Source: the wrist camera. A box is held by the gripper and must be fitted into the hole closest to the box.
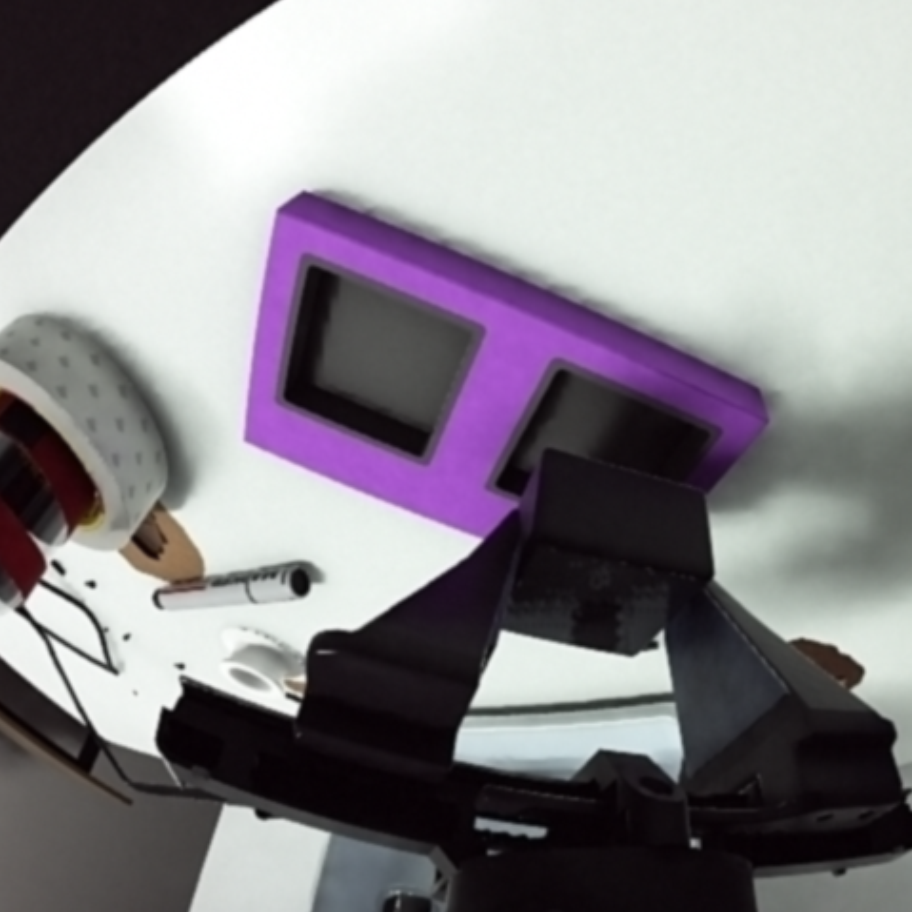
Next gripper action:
Tilt the box's tail end 4° towards the camera, pivoting on its leading end. Roll it 6° clockwise, as seen from its tail end. Move the box 8.2 mm towards the camera. Then slide it straight in.
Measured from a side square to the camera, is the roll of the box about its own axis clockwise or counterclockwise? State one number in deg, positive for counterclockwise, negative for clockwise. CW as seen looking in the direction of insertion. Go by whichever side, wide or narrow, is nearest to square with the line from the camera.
-19
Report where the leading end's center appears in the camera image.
(596, 520)
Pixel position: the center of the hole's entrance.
(598, 461)
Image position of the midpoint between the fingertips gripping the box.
(596, 535)
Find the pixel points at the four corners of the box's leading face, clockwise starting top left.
(544, 442), (707, 488), (636, 579), (499, 545)
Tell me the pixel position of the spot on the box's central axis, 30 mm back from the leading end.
(592, 606)
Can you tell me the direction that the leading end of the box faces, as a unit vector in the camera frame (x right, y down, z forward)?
[0.08, -0.64, 0.77]
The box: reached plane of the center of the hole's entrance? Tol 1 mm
no
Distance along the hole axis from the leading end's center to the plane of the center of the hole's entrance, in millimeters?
17.0 mm
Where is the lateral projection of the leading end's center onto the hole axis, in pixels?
(596, 501)
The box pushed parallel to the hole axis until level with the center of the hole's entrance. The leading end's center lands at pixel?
(598, 480)
